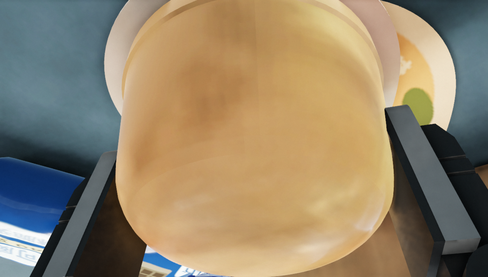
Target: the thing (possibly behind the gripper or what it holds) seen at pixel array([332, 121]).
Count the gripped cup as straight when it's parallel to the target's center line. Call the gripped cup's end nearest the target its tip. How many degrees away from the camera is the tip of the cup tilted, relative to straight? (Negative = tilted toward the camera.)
-10°
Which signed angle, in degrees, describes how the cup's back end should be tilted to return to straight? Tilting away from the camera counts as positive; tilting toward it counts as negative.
-10°
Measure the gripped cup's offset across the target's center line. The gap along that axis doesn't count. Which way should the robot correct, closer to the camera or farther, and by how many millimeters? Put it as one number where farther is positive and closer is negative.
+23.0 mm
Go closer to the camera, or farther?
Farther.
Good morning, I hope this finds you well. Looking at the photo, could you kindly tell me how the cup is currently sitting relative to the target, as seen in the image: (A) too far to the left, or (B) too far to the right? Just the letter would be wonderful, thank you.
A
